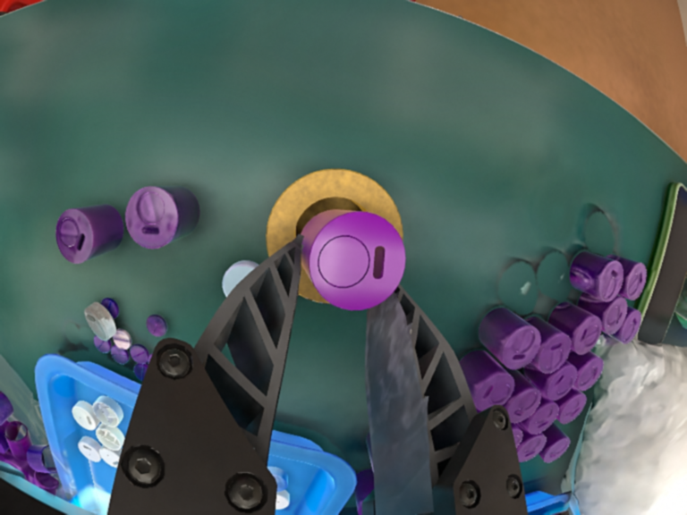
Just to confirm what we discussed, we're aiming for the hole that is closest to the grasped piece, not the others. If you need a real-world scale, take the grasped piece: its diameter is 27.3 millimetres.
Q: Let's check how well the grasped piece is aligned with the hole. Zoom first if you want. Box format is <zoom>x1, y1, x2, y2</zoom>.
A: <zoom>240, 140, 420, 320</zoom>
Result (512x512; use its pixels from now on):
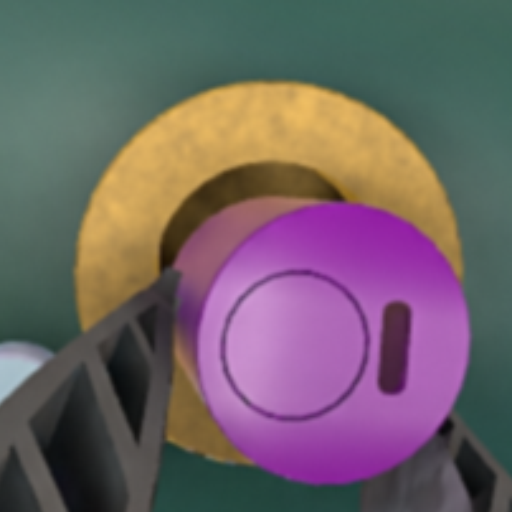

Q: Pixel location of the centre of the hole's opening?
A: (272, 280)

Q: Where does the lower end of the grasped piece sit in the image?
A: (272, 305)

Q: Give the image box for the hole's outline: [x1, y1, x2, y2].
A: [153, 161, 388, 395]

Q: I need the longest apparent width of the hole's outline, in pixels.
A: 237 px

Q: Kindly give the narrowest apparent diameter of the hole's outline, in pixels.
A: 232 px

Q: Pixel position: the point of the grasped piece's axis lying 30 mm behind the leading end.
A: (339, 347)

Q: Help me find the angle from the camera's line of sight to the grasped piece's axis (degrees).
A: 14°

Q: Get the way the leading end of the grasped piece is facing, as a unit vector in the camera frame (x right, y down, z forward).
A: [-0.23, -0.16, 0.96]

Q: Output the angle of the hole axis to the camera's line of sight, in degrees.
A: 10°

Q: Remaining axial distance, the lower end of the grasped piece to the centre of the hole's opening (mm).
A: Unclear from nearly end-on: roughly 3 to 16 mm. A look from the side would help.

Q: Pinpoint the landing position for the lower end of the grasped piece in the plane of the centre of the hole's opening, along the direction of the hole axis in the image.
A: (269, 297)

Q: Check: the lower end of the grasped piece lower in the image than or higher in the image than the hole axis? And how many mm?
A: lower, 2.2 mm

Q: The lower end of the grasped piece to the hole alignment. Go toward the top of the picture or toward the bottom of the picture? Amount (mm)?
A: up, 2.2 mm

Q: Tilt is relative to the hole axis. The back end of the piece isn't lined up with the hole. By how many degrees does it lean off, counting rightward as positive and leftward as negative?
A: +8°

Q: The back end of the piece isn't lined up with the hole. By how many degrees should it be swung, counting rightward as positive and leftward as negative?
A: -8°

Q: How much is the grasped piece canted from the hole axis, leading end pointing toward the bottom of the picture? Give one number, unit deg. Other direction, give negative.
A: 3
